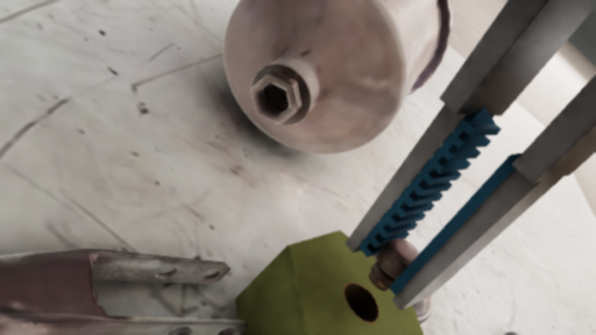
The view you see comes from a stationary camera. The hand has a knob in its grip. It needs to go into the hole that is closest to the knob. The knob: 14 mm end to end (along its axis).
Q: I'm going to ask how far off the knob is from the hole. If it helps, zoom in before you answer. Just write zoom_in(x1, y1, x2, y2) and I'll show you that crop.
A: zoom_in(310, 210, 430, 330)
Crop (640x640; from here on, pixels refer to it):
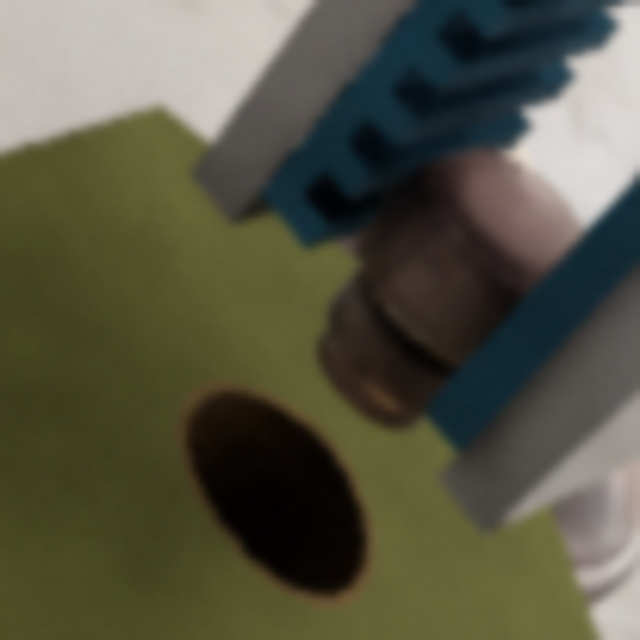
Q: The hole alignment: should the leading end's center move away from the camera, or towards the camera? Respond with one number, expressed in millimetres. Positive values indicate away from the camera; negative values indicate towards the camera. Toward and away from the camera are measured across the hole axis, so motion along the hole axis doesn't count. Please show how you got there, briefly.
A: Leading end at (371, 378), hole at (280, 488)
Gap along the axis ≈ 8.3 mm
Pushed straight in, it lands at (274, 459)
Its miss has a component of 14.4 px away from the camera
Scale that way ≈ 10.11 px/mm
Offset = 14.4 / 10.11 = 1.4 mm
=> -1.4
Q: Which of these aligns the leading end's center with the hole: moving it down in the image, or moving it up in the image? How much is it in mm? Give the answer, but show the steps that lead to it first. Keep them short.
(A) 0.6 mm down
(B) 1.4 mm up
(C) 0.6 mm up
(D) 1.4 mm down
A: Leading end at (371, 378), hole at (280, 488)
Gap along the axis ≈ 8.3 mm
Pushed straight in, it lands at (274, 459)
Its miss has a component of 26.1 px up in the image
Scale that way ≈ 18.59 px/mm
Offset = 26.1 / 18.59 = 1.4 mm
=> D
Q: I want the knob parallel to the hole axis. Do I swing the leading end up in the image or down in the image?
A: Up
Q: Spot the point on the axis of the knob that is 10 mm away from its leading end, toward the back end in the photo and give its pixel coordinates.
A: (476, 261)
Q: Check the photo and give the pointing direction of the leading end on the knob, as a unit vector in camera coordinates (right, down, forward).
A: [-0.48, 0.72, 0.50]
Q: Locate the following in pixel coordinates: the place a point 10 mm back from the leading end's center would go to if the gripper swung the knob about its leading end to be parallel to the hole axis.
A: (494, 274)
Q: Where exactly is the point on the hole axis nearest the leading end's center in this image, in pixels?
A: (377, 407)
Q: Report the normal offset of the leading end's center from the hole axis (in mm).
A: 2.0
